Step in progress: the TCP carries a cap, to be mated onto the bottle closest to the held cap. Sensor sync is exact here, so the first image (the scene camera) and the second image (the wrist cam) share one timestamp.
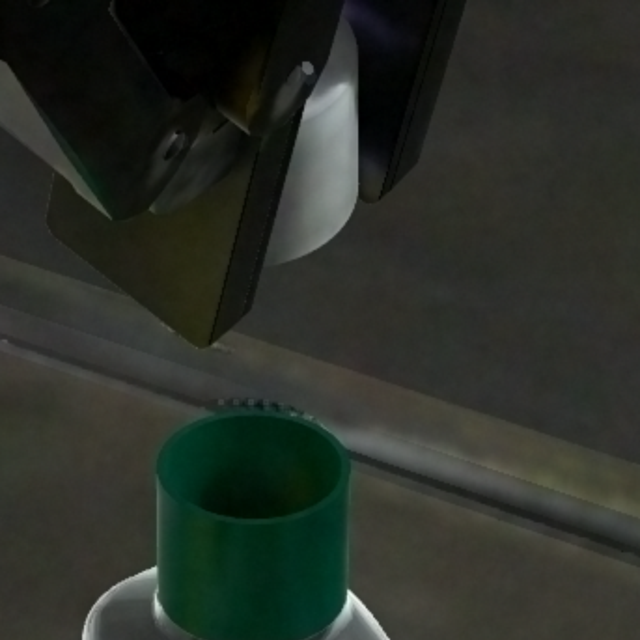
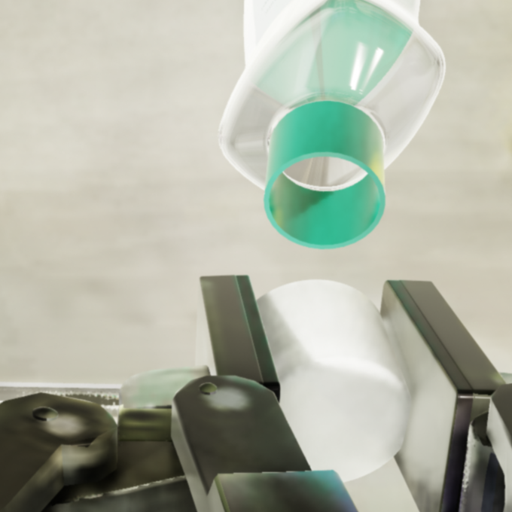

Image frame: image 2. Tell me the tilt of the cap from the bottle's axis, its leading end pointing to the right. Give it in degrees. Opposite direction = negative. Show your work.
Leading end at (307,342)
10 mm back along its center line: (319,385)
If it were straight, that would be at (305,390)
The difference has a component of 13.9 px to the right
At about 7.19 px/mm, that's 13.9 / 7.19 = 1.9 mm
Its tail end leans asin(1.9 / 10) = 11° that way, so its leading end points to the left
Answer: -11

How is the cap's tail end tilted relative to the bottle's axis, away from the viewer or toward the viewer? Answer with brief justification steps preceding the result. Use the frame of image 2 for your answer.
If it were straight, the cap would be seen about 43° from end-on
It's seen about 38° from end-on
Its tail end leans 43 - 38 = 5° toward the viewer, so its leading end points away from the viewer
Answer: Toward

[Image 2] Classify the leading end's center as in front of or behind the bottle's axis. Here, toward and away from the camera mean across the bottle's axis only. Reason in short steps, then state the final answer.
Image 2: leading end at (307,342), bottle at (323,202)
Image 1: leading end at (243,187), bottle at (253,466)
Let g be the gap along the axis, d the offset away from image 2's camera, and s the offset to the right in image 2
s ≈ -1.7 mm
In image 2 it looks 20.9 mm out along the axis: 0.58 g + 0.81 d + 0.01 s = 20.9
In image 1 it looks -1.3 mm across the axis (right is positive): -0.84 d - 0.54 s = -1.3
Solving: g = 32.4 mm, d = 2.6 mm
Answer: Behind

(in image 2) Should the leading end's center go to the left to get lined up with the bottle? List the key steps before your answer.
Leading end at (307,342), bottle at (323,202)
Gap along the axis ≈ 32.1 mm
Pushed straight on, it lands at (313,214)
Its miss has a component of 10.1 px to the left
Scale that way ≈ 6.0 px/mm
Offset = 10.1 / 6.0 = 1.7 mm
Answer: No
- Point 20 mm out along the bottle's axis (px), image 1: (255,305)
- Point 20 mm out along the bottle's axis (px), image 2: (321,277)
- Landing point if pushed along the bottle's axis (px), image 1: (241,450)
